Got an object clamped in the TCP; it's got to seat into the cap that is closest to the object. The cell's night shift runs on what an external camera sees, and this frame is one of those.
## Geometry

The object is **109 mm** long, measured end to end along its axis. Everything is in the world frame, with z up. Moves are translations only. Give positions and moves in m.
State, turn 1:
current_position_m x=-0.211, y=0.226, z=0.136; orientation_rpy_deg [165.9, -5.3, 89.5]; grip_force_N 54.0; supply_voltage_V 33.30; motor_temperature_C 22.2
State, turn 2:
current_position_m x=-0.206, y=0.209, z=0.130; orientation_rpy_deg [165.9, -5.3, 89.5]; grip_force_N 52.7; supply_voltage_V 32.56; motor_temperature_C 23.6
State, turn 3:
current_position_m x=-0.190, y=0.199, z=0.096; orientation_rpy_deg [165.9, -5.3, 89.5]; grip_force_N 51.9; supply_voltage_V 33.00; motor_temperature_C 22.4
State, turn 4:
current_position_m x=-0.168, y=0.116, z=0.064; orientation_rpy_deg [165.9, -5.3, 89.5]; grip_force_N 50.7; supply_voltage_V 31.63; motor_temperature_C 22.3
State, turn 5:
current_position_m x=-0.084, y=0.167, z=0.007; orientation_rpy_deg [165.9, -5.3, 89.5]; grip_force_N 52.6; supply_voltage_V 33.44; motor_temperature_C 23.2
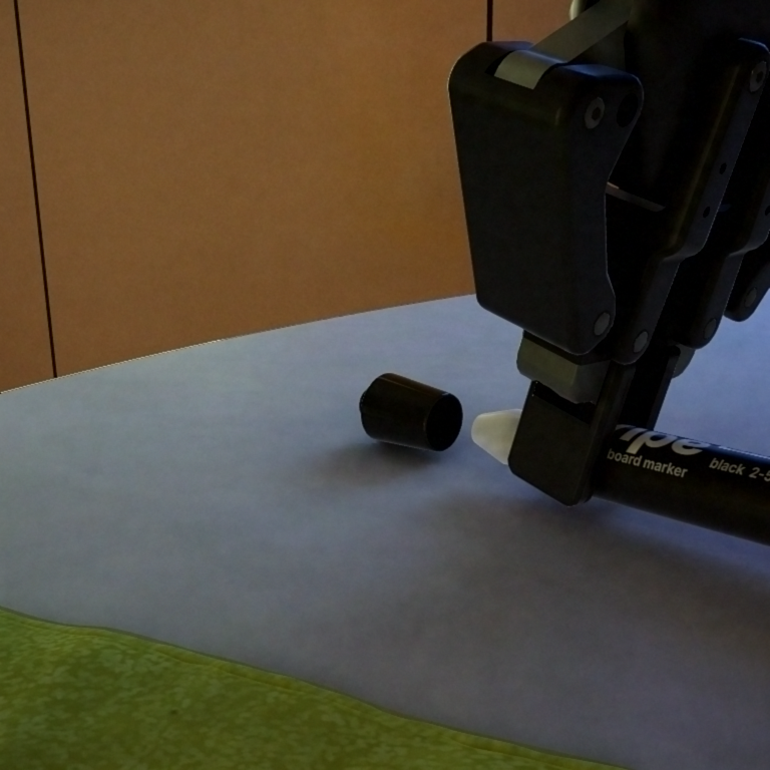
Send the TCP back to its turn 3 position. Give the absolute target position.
x=-0.190, y=0.199, z=0.096
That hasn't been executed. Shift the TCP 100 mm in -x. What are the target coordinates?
x=-0.184, y=0.167, z=0.007
